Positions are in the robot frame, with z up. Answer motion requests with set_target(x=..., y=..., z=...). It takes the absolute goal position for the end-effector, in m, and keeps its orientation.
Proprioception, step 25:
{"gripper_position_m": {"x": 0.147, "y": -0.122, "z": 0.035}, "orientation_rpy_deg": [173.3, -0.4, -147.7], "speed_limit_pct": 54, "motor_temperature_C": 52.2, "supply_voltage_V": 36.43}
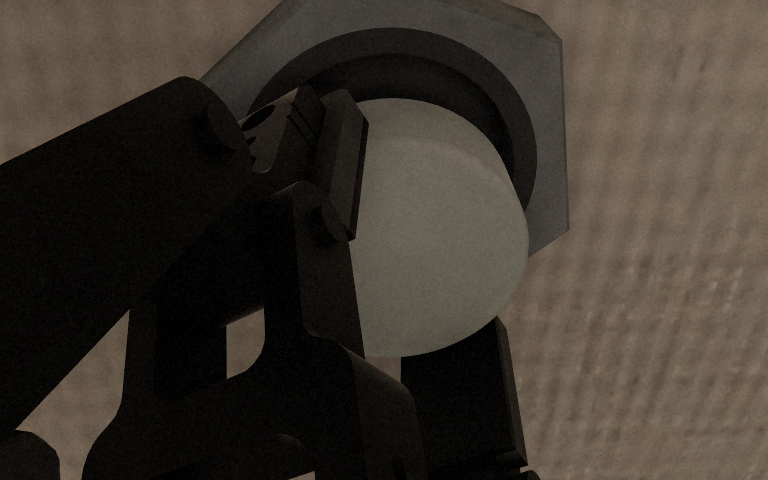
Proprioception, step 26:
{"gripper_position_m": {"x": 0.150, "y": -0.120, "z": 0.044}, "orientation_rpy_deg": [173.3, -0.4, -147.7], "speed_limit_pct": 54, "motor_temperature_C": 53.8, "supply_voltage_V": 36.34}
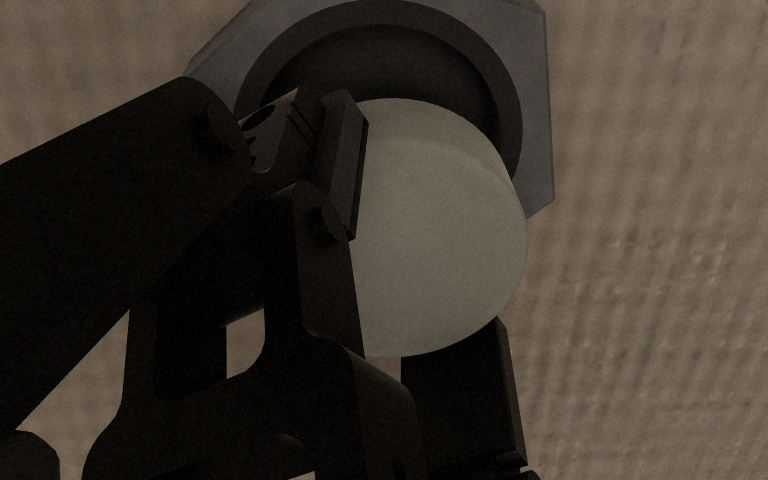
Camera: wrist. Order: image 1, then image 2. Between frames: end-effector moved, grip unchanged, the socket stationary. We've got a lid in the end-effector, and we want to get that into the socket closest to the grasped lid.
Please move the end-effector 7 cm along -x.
set_target(x=0.080, y=-0.120, z=0.044)
